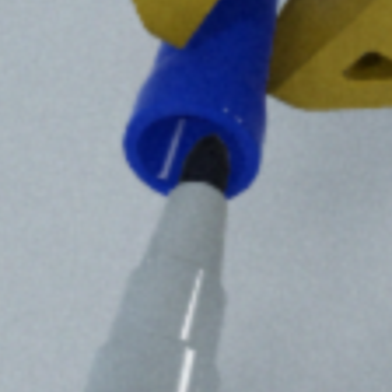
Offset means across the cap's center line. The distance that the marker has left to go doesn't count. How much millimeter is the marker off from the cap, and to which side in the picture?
1.8 mm to the right
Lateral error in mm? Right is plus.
1.8 mm
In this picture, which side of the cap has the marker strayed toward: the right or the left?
It has strayed toward the right.
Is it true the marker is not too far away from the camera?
Yes
